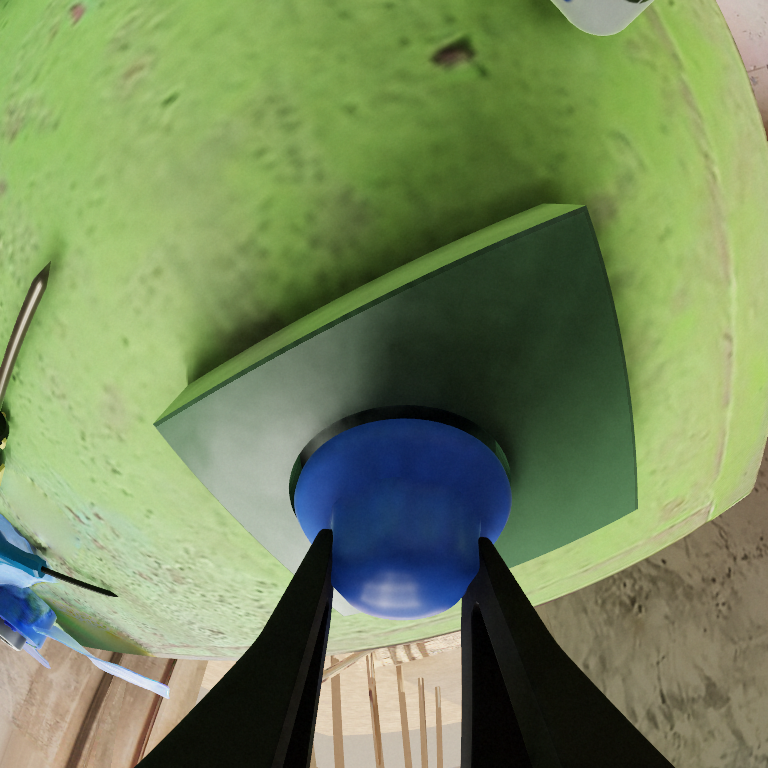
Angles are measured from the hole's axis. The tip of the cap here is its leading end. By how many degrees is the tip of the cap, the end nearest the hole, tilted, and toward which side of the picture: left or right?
2° to the right

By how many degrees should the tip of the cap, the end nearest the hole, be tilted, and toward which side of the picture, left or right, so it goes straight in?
2° to the left
